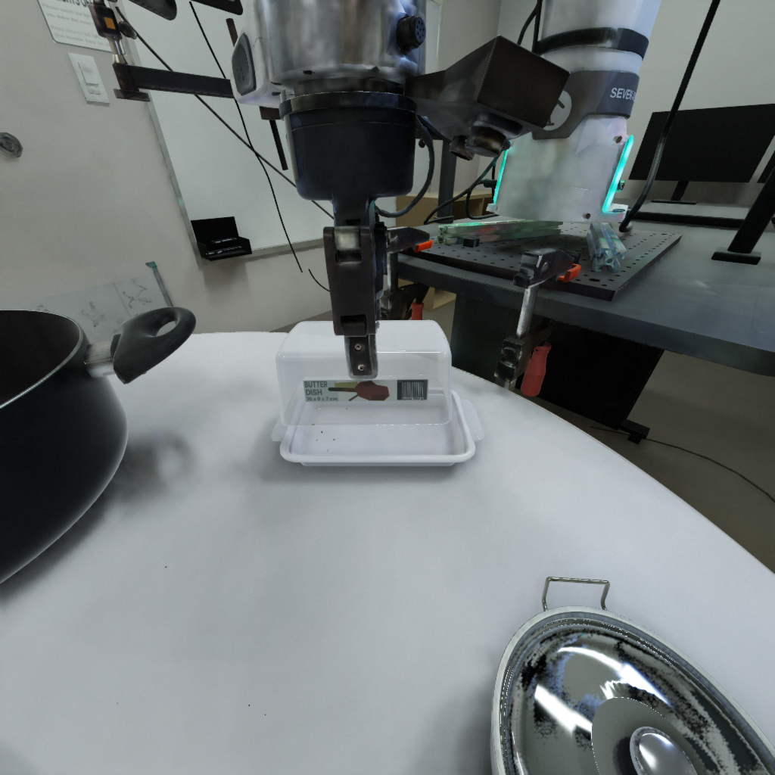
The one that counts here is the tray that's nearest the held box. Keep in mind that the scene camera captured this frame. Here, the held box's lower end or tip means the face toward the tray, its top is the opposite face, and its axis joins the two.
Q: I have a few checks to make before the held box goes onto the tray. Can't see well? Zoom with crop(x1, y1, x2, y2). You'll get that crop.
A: crop(180, 200, 580, 600)
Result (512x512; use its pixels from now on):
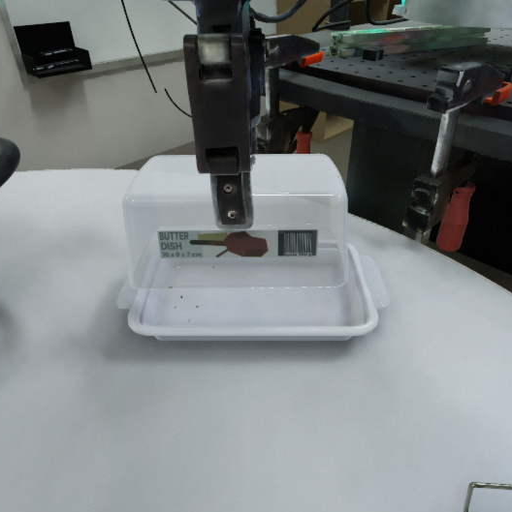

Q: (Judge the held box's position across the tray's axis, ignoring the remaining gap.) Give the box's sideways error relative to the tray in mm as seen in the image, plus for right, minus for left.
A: -9.0 mm

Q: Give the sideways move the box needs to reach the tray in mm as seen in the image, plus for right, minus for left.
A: +9.0 mm

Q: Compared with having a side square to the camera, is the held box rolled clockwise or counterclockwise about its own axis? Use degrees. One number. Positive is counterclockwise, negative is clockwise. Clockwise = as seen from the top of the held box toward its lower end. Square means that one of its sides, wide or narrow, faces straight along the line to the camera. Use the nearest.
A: -4

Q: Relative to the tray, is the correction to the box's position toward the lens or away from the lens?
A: Toward the lens

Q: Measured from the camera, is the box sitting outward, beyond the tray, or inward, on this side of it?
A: Outward

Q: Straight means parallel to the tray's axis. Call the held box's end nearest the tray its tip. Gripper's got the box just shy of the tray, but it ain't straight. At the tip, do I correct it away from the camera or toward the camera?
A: Away

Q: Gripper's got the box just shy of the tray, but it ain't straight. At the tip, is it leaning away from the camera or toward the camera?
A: Toward

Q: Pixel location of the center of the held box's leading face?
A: (240, 253)

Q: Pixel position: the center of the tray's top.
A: (254, 278)

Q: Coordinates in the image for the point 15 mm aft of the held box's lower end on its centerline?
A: (240, 235)

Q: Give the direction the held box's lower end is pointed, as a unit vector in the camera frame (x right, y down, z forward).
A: [0.01, 0.86, 0.51]

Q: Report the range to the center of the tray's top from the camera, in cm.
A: 29.1 cm

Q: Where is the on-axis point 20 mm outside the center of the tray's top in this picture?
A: (253, 255)

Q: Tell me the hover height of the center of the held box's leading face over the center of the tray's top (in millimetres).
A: 7.5 mm

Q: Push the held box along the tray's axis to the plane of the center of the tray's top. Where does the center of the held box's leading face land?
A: (241, 261)

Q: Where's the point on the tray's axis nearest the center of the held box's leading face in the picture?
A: (254, 270)
